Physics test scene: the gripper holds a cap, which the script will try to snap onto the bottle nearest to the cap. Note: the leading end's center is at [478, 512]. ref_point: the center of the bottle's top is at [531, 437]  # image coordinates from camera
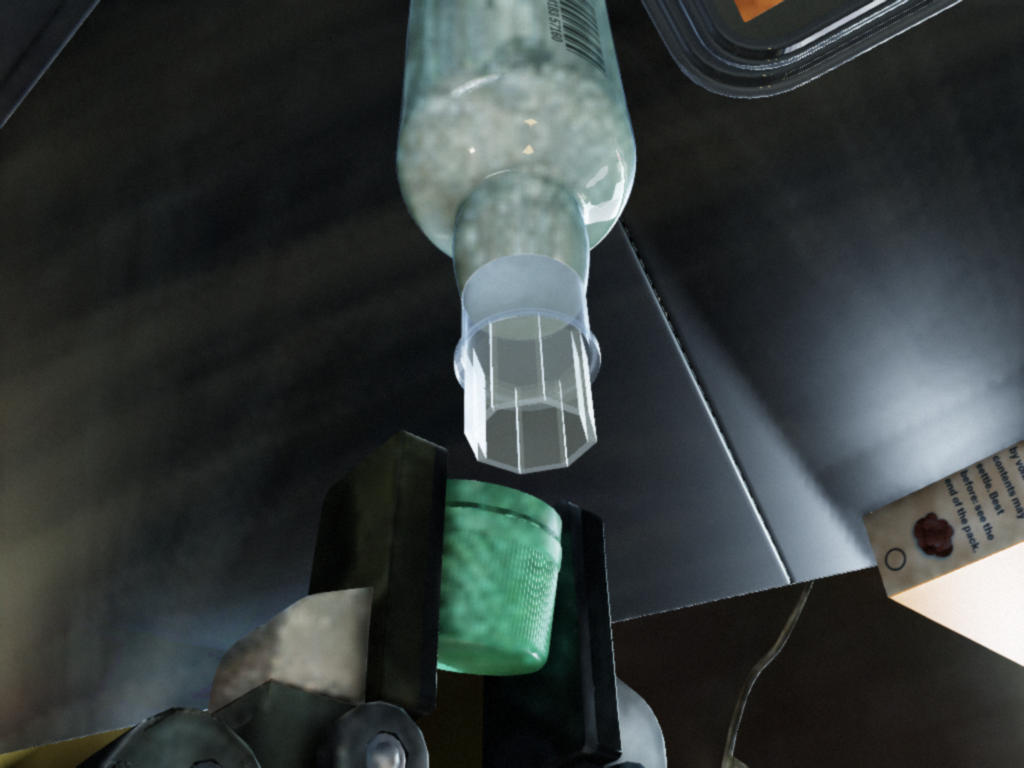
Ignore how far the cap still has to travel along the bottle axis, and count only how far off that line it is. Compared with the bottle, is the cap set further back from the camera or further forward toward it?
Further back
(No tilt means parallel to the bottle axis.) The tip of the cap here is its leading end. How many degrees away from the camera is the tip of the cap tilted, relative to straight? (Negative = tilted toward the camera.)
-10°
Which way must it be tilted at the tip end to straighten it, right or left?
left
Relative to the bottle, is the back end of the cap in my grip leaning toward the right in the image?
No
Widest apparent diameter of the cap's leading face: 168 px
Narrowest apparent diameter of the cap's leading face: 59 px
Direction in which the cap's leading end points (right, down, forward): [0.13, -0.86, 0.48]
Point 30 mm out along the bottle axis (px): [541, 620]
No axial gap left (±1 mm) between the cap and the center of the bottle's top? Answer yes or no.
No
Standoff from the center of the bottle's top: 11.6 mm
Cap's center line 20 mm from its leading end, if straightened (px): [479, 642]
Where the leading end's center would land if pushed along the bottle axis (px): [478, 448]
